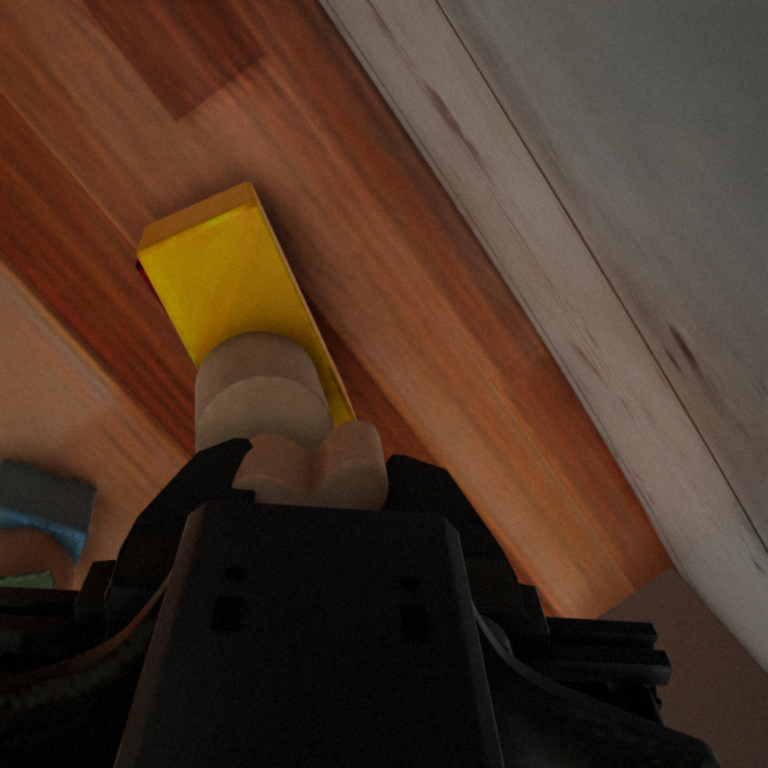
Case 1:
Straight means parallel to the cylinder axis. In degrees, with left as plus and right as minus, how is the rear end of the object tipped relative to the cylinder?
+6°
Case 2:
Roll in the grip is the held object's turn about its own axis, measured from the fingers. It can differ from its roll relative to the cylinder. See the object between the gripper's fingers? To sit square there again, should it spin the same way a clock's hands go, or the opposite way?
It should spin the same way as a clock's hands, by 14°.
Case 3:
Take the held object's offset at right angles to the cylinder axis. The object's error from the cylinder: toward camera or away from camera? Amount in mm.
Away from camera, 5.2 mm.
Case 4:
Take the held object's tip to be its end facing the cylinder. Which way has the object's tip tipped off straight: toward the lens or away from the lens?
Away from the lens, by 10°.
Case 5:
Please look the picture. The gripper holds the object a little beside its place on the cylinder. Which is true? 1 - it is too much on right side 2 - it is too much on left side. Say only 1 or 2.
1
